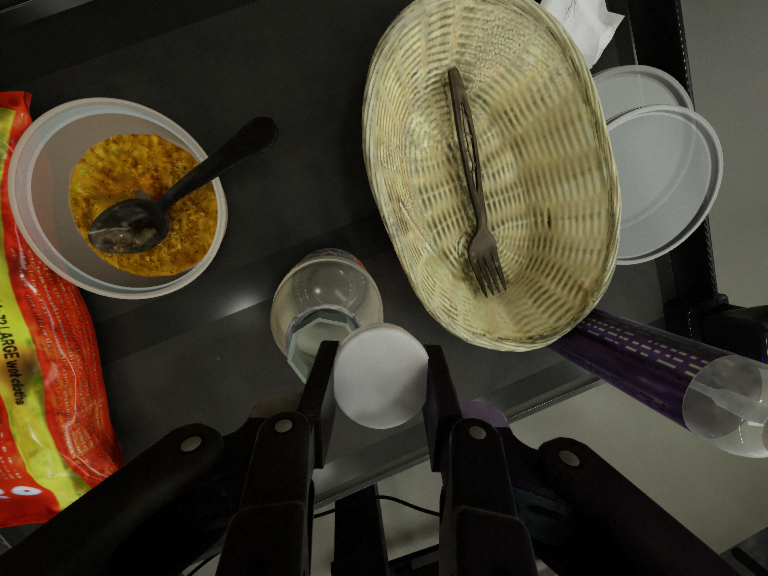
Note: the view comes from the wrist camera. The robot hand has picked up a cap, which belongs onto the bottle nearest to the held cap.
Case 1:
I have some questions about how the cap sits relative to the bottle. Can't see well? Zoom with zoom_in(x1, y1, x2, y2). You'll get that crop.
zoom_in(210, 220, 540, 550)
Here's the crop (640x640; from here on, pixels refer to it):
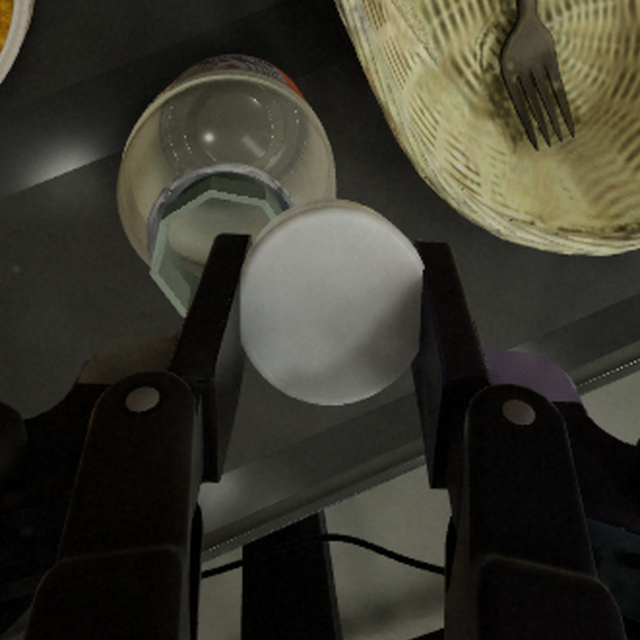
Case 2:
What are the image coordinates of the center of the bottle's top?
(223, 259)
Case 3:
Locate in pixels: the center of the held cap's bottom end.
(329, 287)
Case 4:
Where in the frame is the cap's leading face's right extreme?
(417, 279)
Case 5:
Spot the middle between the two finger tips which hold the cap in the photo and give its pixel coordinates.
(332, 278)
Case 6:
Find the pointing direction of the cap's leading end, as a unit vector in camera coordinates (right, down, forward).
[-0.07, 0.04, 1.00]
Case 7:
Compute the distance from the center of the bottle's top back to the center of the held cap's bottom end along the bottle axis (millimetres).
6.9 mm
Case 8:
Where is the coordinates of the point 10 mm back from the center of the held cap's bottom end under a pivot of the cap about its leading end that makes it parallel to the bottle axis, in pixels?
(336, 312)
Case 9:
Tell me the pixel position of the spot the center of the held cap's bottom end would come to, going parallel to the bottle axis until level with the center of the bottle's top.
(325, 272)
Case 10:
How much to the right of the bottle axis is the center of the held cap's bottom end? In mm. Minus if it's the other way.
20.0
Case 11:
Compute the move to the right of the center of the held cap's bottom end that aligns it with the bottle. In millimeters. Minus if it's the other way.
-20.0
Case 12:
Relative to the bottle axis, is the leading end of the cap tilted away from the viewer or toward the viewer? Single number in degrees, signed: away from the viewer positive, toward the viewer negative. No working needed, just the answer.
13
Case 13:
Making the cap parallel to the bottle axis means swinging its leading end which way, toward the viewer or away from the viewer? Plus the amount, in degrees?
toward, 13 degrees
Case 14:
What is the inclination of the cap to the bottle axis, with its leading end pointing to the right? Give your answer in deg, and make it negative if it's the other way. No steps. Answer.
2
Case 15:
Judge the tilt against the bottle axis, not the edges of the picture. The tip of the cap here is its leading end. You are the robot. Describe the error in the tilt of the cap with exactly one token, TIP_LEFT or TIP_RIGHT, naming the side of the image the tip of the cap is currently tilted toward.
TIP_RIGHT
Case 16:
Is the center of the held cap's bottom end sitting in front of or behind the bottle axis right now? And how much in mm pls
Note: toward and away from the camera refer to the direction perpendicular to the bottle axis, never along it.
behind, 5.1 mm
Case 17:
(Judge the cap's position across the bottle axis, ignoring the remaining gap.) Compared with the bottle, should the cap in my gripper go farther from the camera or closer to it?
It should go closer to the camera.
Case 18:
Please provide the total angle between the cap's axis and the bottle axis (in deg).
14 degrees
